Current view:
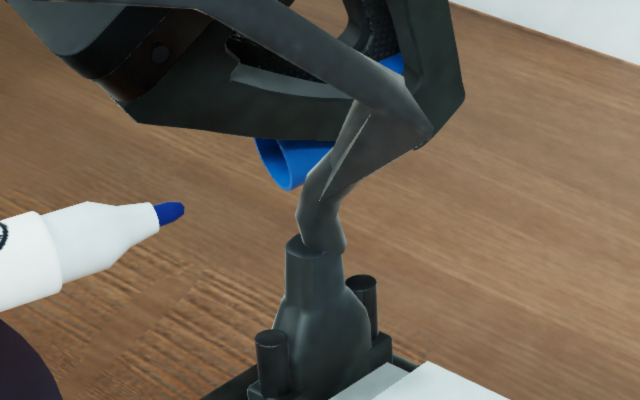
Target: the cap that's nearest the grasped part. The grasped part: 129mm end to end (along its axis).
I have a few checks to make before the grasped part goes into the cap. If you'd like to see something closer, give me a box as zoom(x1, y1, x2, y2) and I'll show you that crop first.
zoom(60, 0, 410, 350)
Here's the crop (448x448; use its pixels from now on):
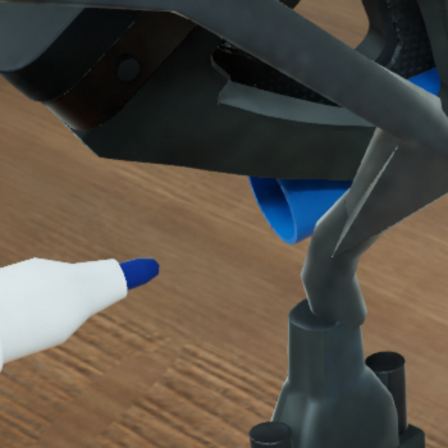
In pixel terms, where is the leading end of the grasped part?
x=159, y=265
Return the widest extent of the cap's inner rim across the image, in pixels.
91 px
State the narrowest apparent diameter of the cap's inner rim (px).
26 px
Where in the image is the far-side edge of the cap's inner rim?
x=259, y=204
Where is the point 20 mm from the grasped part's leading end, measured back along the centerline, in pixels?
x=31, y=305
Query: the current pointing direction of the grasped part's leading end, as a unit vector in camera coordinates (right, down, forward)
[0.87, -0.29, 0.39]
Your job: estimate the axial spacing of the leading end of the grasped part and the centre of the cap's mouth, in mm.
21 mm
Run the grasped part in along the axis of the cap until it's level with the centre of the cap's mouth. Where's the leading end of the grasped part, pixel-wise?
x=282, y=206
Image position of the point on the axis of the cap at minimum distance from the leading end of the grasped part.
x=149, y=256
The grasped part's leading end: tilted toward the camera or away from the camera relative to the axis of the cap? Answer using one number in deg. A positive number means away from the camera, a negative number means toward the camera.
5.5
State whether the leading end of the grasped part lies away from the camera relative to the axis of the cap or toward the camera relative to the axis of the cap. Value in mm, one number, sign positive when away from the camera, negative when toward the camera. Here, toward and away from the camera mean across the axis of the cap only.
-3
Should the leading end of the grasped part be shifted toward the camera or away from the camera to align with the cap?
away
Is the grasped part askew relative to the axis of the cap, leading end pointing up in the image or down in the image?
down
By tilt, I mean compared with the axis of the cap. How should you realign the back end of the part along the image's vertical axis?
Tilt it down
